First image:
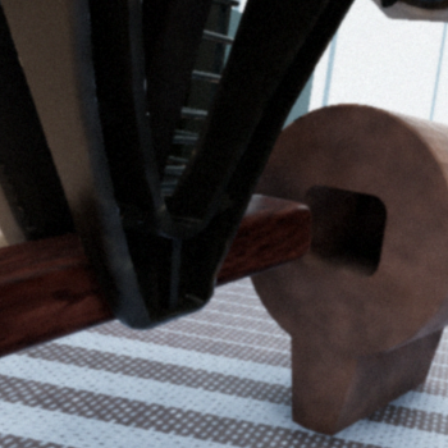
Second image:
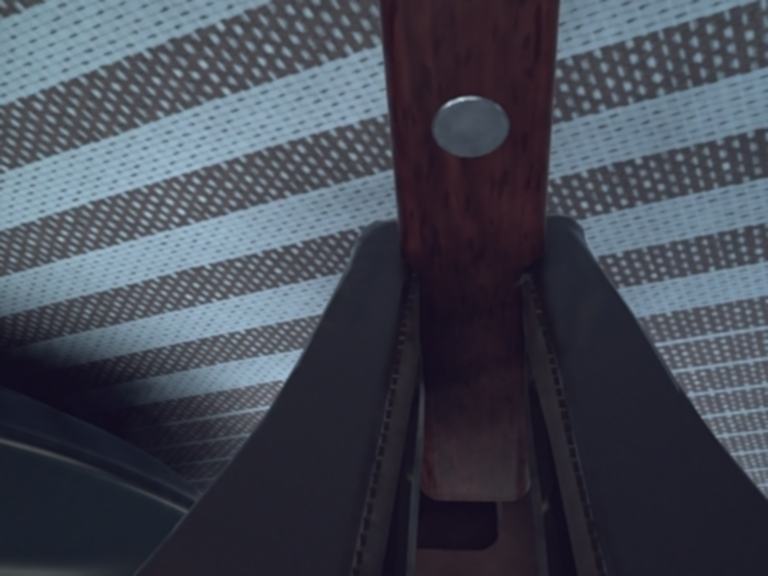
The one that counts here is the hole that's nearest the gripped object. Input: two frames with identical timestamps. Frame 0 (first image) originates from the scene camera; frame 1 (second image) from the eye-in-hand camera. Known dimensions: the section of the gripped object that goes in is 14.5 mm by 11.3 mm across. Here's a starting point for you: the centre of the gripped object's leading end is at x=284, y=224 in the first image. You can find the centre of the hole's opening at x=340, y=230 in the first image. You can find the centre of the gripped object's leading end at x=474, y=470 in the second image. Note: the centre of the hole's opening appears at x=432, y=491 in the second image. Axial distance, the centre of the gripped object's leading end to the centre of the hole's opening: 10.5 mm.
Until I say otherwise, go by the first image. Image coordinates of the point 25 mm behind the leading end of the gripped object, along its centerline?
x=186, y=251
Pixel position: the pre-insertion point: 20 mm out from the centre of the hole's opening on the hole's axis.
x=278, y=235
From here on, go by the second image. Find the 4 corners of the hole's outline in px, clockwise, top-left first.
x=368, y=436, x=500, y=438, x=502, y=551, x=360, y=546
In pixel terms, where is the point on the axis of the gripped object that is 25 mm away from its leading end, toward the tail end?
x=473, y=362
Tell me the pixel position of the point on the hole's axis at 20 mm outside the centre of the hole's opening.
x=425, y=438
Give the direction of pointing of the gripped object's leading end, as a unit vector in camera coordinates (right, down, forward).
[0.09, 0.65, 0.76]
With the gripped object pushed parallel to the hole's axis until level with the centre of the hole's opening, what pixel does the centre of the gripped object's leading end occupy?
x=474, y=495
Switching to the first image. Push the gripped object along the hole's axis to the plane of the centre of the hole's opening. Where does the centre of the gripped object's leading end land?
x=316, y=222
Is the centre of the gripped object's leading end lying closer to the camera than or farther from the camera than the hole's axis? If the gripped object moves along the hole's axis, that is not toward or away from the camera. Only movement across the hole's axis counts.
farther
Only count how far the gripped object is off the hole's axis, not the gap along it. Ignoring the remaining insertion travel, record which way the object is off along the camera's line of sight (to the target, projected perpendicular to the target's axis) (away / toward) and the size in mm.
Away, 5.8 mm
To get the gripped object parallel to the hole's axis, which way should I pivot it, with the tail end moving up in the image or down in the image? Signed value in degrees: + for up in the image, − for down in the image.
8
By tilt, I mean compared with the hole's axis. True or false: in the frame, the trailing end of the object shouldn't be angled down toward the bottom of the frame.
True
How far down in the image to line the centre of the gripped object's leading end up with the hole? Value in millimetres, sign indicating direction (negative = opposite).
2.0
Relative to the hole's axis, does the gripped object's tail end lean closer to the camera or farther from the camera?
farther
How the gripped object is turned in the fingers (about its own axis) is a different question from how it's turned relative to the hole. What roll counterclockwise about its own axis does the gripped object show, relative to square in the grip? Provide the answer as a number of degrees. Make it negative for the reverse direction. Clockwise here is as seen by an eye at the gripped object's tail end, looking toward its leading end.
0
